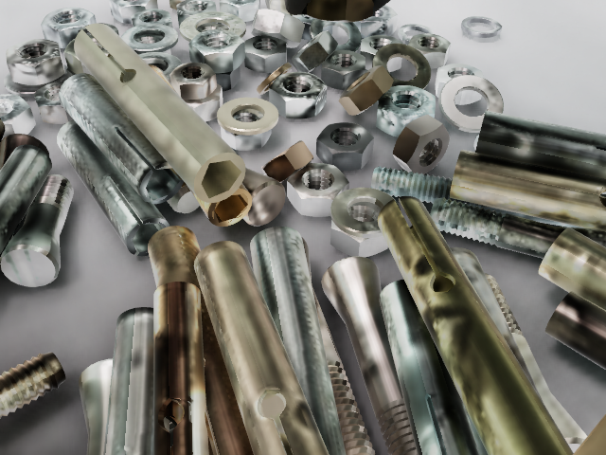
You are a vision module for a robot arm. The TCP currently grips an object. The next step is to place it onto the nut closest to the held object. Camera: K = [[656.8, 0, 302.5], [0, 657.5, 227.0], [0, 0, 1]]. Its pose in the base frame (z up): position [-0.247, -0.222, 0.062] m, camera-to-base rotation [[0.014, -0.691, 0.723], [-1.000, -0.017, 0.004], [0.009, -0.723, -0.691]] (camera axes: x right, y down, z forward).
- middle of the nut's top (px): [345, 136]
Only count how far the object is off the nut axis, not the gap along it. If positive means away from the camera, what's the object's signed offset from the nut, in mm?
+4.3 mm
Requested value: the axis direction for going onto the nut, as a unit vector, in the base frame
[0.00, 0.00, -1.00]
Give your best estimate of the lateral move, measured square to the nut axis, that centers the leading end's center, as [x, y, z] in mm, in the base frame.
[-4.6, -3.9, 0.0]
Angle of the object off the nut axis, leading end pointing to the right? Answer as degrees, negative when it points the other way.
-2
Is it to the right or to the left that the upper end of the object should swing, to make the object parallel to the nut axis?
left
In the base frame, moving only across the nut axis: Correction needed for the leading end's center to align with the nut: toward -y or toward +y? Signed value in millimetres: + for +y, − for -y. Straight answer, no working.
-3.9
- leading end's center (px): [334, 15]
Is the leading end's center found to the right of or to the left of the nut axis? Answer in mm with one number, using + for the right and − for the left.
-4.1
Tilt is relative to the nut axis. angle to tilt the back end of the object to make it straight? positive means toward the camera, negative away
+15°
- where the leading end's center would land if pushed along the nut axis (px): [329, 125]
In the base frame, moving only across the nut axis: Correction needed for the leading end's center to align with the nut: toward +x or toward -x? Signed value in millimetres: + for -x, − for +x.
4.6
